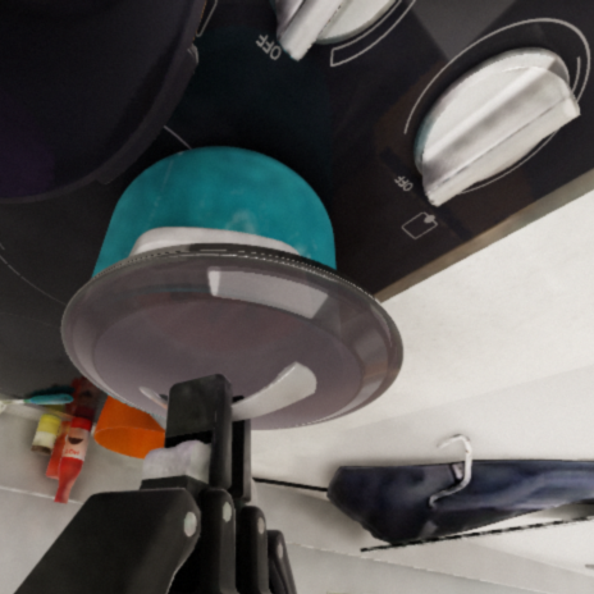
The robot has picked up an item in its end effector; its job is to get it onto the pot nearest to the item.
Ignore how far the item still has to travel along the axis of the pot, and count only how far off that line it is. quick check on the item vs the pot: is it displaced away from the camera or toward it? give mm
toward the camera, 18 mm
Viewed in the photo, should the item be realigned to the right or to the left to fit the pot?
Left
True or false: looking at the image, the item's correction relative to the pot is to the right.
False
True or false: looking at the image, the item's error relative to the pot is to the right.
True
